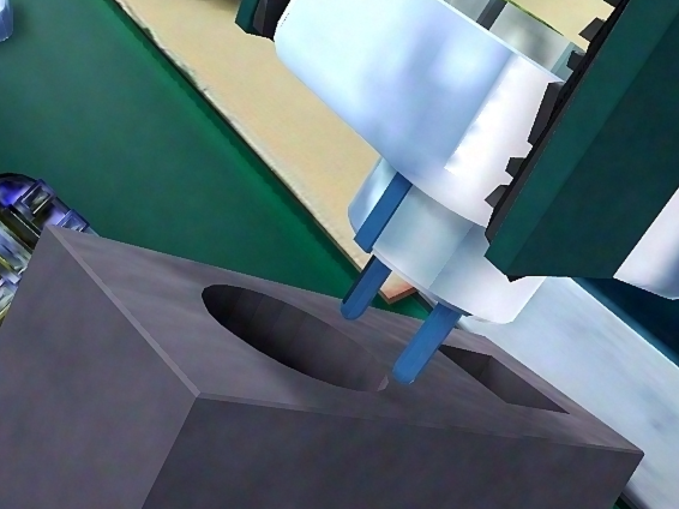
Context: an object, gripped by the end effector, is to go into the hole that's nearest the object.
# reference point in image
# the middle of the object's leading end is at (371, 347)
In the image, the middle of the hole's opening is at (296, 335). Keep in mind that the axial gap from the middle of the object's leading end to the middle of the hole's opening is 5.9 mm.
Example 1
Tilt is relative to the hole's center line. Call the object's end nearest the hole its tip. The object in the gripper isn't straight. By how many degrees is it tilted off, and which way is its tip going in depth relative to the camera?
6°, tip away from the camera
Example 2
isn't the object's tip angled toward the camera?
no
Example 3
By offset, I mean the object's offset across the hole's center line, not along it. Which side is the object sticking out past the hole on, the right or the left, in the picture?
right
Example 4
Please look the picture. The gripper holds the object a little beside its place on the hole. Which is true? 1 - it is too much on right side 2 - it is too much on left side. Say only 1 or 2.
1
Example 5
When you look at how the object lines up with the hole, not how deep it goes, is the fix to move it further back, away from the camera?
Yes
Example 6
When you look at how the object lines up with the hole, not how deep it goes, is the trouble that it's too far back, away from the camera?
No
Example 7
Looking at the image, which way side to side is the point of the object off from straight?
Left
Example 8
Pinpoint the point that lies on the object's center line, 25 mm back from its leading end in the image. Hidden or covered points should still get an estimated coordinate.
(446, 239)
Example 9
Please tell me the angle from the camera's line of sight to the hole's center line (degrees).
74
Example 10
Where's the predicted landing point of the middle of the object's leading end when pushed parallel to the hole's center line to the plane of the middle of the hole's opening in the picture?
(357, 374)
